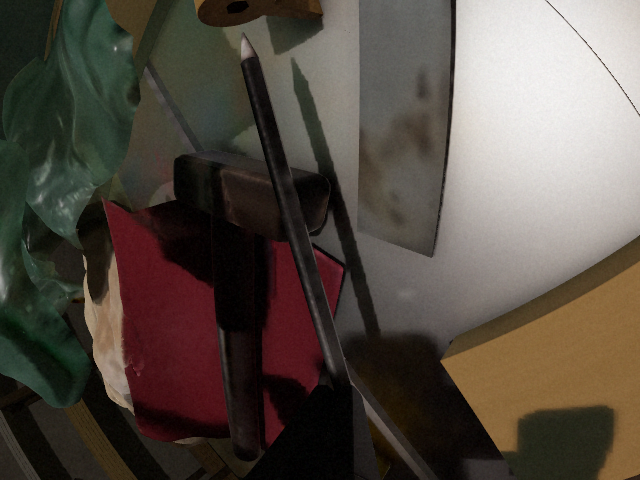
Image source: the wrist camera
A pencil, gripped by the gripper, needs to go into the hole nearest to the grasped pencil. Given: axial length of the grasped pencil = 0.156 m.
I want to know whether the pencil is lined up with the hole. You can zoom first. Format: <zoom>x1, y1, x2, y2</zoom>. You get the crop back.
<zoom>170, 0, 300, 130</zoom>
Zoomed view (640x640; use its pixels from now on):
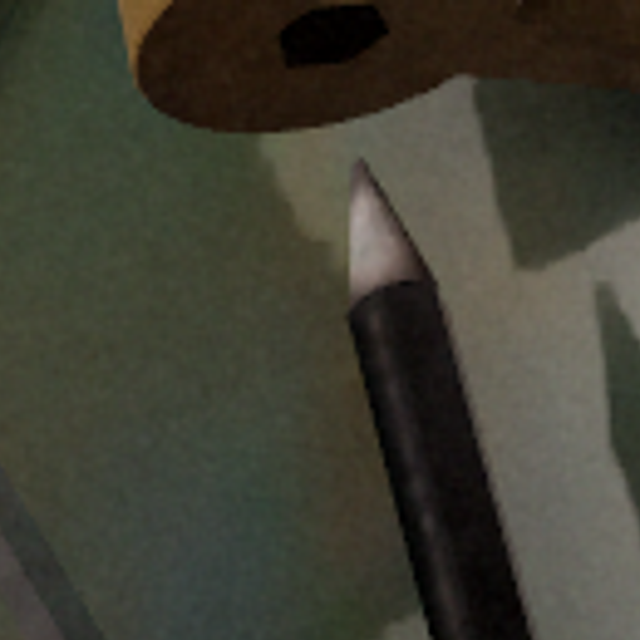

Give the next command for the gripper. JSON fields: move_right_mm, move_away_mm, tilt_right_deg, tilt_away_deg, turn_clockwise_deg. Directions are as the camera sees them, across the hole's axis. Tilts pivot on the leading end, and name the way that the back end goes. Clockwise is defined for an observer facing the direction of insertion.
{"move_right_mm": 0.0, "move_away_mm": -9.4, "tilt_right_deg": -1, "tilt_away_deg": 4, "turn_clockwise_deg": 0}
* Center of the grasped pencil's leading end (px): (358, 162)
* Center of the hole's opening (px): (328, 36)
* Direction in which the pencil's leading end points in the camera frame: [-0.27, -0.96, -0.12]

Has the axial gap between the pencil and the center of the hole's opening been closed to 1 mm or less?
No
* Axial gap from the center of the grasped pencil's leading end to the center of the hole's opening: 5.9 mm
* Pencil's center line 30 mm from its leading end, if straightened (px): (449, 533)
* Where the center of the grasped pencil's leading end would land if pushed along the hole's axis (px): (342, 98)
